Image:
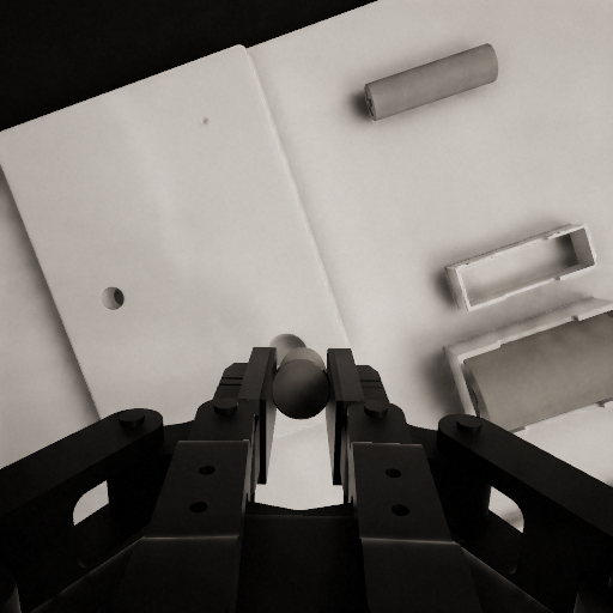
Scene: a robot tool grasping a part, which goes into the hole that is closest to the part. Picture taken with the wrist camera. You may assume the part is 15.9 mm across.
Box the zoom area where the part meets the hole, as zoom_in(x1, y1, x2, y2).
zoom_in(200, 290, 350, 440)
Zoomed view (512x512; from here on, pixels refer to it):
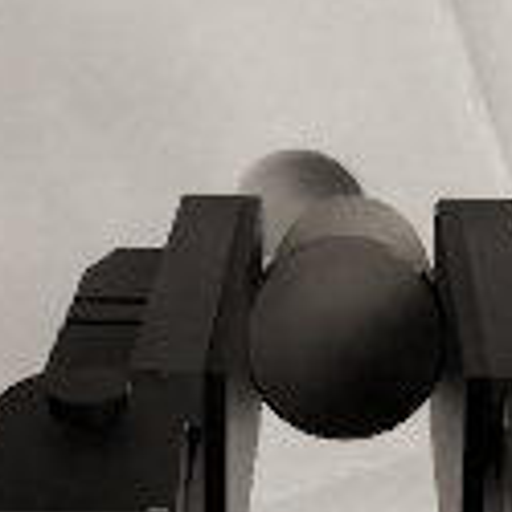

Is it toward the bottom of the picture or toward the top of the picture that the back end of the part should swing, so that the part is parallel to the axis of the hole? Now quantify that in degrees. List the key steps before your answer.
Leading end at (351, 272)
30 mm back along its center line: (348, 307)
If it were straight, that would be at (346, 346)
The difference has a component of 38.2 px toward the top of the picture
At about 11.17 px/mm, that's 38.2 / 11.17 = 3.4 mm
Its back end leans asin(3.4 / 30) = 7° that way, so its leading end points toward the bottom of the picture
Answer: down, 7 degrees

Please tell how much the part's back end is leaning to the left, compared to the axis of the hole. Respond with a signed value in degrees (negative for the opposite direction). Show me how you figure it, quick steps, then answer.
Leading end at (351, 272)
30 mm back along its center line: (348, 307)
If it were straight, that would be at (346, 346)
The difference has a component of 1.8 px to the right
At about 11.49 px/mm, that's 1.8 / 11.49 = 0.2 mm
Its back end leans asin(0.2 / 30) = 0° that way
Answer: 0
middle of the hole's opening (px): (296, 220)
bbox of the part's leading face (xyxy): [275, 196, 428, 348]
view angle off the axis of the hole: 11 degrees
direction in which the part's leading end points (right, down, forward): [0.00, 0.01, 1.00]

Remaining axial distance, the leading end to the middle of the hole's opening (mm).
Unclear when looking along the axis: probably 7 to 30 mm. A look from the side would settle it.
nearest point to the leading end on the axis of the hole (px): (284, 267)
